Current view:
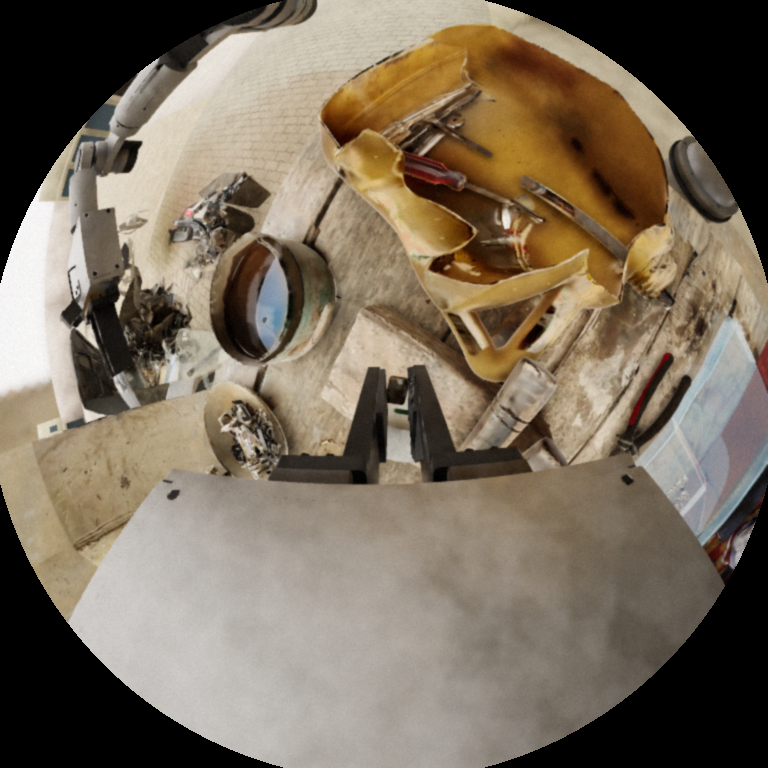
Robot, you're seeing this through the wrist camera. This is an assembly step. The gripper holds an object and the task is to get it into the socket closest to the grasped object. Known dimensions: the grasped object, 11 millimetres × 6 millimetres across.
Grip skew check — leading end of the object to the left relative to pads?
Yes

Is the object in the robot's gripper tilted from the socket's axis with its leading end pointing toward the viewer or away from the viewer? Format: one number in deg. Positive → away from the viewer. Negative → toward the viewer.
11

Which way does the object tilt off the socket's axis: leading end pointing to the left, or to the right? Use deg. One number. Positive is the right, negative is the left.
-2

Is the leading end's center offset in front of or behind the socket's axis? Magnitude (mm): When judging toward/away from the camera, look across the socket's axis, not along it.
19.0 mm in front

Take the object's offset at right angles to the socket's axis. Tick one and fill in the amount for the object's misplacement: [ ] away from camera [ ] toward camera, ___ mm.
Toward camera, 19.0 mm

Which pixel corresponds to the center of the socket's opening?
[404, 411]

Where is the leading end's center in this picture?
[394, 402]

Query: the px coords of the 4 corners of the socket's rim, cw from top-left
[394, 408], [413, 411], [414, 415], [394, 412]

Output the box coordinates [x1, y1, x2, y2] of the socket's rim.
[394, 408, 414, 415]

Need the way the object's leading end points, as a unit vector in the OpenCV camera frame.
[-0.16, 0.87, 0.47]

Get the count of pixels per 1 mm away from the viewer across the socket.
0.6

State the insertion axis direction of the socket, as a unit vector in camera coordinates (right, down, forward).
[-0.16, 0.94, 0.30]

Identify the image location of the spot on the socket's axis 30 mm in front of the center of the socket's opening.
[413, 367]

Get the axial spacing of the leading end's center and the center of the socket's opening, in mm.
12.2

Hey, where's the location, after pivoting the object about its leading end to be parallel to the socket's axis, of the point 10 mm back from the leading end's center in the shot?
[397, 386]

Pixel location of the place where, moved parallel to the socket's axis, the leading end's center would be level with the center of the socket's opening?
[390, 421]

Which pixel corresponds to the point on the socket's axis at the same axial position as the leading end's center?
[407, 394]

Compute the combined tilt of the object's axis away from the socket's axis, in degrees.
11
